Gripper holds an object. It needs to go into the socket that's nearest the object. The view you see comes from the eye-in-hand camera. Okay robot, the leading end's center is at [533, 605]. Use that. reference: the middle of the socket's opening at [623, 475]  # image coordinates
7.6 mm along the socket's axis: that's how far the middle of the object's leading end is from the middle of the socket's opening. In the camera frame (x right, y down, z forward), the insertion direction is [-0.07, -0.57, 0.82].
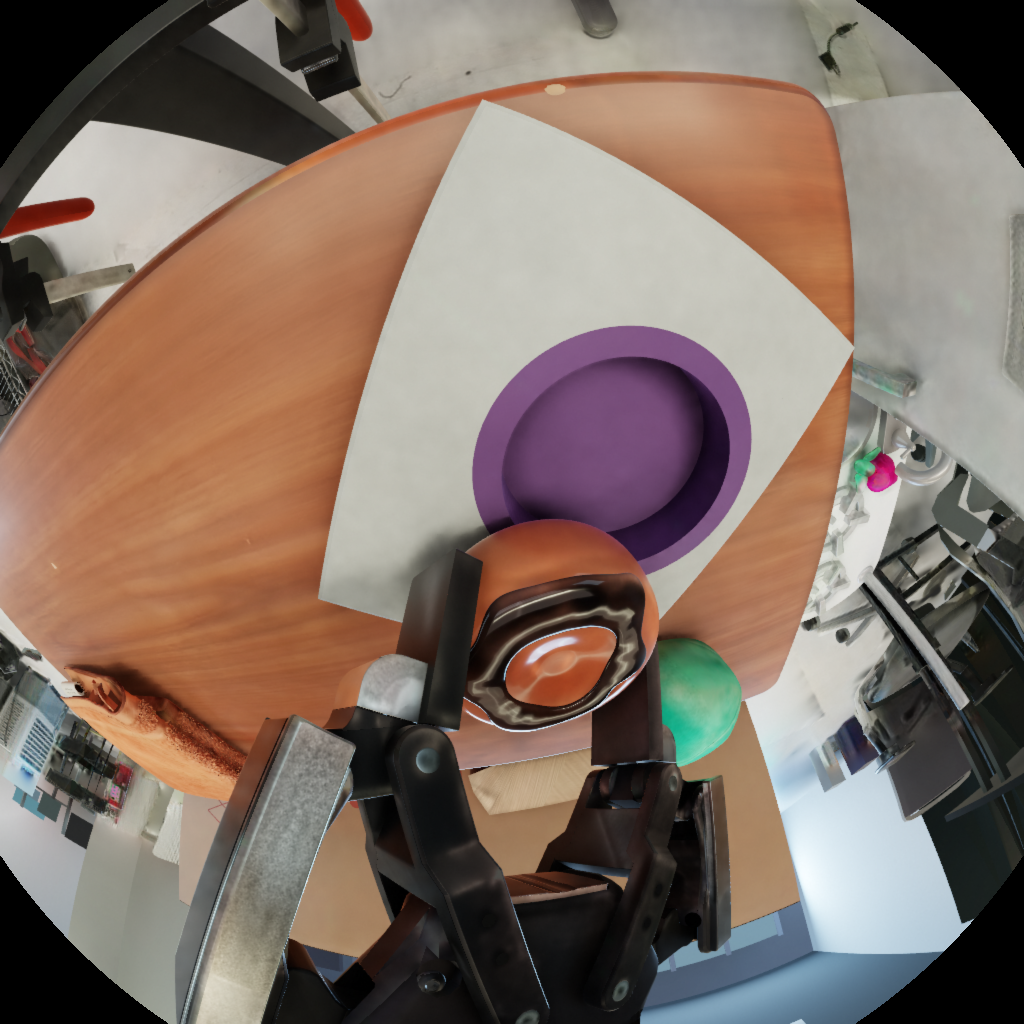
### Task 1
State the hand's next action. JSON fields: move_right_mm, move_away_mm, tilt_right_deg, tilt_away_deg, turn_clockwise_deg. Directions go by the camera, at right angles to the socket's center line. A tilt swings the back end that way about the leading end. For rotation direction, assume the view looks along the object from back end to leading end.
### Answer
{"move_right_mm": 33.2, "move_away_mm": -28.4, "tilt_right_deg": -11, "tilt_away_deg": 3, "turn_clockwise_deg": 0}
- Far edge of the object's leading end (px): [559, 662]
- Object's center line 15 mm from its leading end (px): [549, 642]
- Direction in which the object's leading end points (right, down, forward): [-0.23, -0.46, 0.86]
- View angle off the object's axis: 44 degrees
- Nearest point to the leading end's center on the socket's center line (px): [632, 491]
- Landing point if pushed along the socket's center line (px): [530, 587]
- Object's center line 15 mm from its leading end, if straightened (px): [540, 647]
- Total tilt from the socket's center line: 11 degrees
